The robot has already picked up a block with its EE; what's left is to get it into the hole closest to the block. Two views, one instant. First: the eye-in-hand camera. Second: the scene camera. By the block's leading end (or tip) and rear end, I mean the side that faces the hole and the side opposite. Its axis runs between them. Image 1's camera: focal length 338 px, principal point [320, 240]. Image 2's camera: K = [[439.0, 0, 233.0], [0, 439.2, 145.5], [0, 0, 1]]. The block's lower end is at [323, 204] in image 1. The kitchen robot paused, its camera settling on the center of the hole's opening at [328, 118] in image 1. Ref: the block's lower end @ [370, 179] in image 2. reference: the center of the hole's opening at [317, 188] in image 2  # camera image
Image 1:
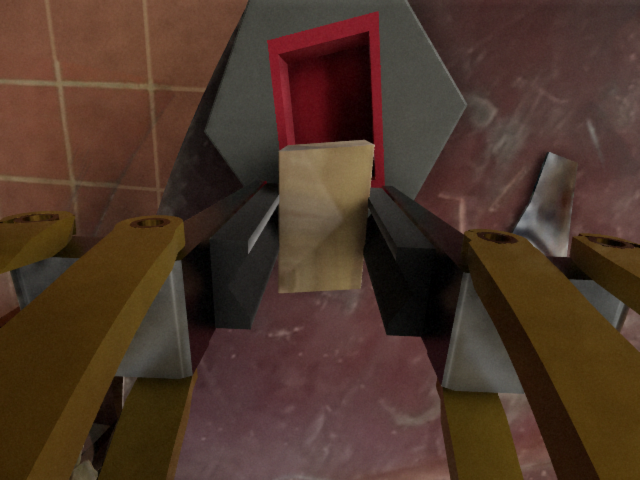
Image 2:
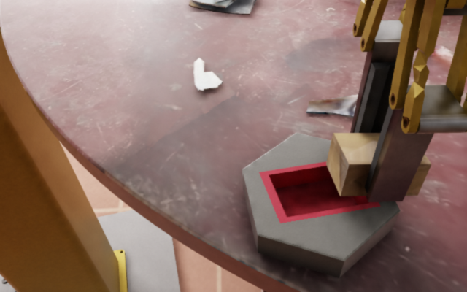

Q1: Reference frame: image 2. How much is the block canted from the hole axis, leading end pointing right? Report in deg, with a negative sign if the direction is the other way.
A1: -1
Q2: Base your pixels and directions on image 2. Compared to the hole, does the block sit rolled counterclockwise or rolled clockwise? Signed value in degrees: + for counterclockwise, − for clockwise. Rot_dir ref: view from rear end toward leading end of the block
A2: -8
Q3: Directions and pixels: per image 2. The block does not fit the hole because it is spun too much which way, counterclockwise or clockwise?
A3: clockwise
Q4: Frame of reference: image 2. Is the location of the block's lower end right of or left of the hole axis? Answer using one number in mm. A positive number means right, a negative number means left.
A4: 31.7
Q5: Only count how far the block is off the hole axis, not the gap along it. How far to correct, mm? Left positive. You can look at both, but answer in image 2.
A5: 31.7 mm
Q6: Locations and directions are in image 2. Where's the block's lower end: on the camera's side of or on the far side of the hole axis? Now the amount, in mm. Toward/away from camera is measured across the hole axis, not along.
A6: far side, 13.2 mm
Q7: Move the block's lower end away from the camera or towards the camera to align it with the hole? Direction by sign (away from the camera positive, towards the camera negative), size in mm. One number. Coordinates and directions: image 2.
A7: -13.2
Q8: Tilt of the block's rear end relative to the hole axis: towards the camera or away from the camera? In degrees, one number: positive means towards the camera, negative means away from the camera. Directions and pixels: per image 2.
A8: -8
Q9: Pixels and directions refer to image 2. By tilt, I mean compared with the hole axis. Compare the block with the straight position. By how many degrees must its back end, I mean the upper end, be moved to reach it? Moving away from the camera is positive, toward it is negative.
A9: -8°
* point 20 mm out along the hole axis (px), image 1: [322, 114]
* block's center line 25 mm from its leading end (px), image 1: [322, 222]
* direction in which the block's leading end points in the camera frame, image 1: [0.01, -0.34, 0.94]
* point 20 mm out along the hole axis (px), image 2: [320, 169]
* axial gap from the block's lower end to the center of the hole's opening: 6.5 mm
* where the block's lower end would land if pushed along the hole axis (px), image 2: [368, 185]
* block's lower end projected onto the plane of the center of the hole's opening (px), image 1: [324, 202]
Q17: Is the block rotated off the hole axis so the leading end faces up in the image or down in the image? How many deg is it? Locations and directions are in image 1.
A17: up, 4°
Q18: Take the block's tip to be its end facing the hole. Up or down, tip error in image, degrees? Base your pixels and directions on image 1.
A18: Up 4°
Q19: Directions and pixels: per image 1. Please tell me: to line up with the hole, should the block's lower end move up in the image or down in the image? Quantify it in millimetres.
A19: up, 34.3 mm
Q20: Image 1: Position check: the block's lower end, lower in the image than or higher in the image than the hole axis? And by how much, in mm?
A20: lower, 34.3 mm
